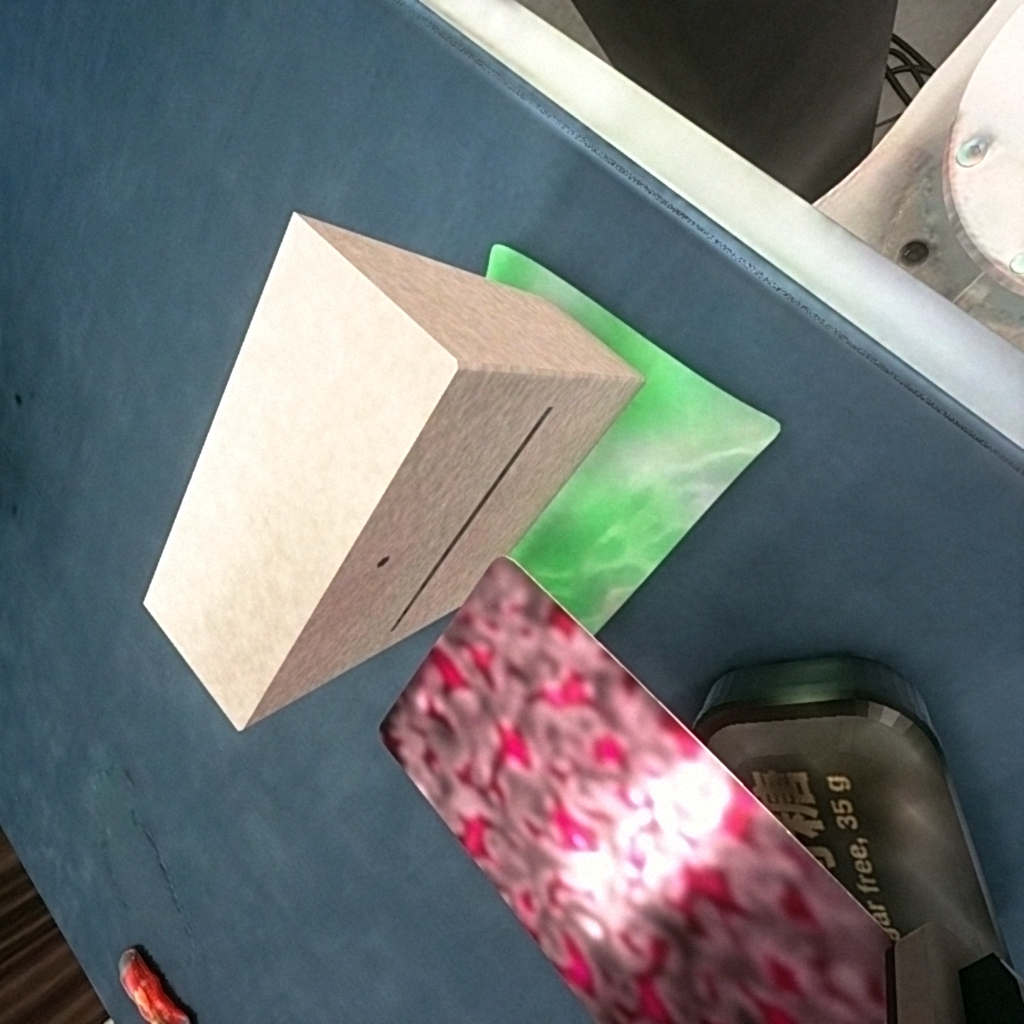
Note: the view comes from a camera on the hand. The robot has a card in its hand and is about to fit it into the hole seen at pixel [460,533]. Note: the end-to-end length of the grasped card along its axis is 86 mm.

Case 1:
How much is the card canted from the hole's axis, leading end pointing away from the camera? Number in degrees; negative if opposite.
5
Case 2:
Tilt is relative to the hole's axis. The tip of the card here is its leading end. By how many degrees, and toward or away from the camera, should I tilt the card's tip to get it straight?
5 degrees, toward the camera.
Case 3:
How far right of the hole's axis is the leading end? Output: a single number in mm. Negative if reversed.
-20.3
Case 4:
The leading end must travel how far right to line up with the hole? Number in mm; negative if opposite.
20.3
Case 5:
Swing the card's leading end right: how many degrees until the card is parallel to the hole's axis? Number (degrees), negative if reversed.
-1
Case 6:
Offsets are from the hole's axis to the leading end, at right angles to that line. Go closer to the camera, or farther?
Closer.
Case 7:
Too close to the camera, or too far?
Too far.
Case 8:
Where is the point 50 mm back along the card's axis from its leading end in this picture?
(617, 868)
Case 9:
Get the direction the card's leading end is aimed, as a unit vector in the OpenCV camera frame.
[-0.68, -0.65, 0.34]
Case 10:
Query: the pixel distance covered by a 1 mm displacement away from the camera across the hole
1.5
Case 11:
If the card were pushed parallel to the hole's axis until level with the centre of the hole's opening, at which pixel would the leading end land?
(390, 604)
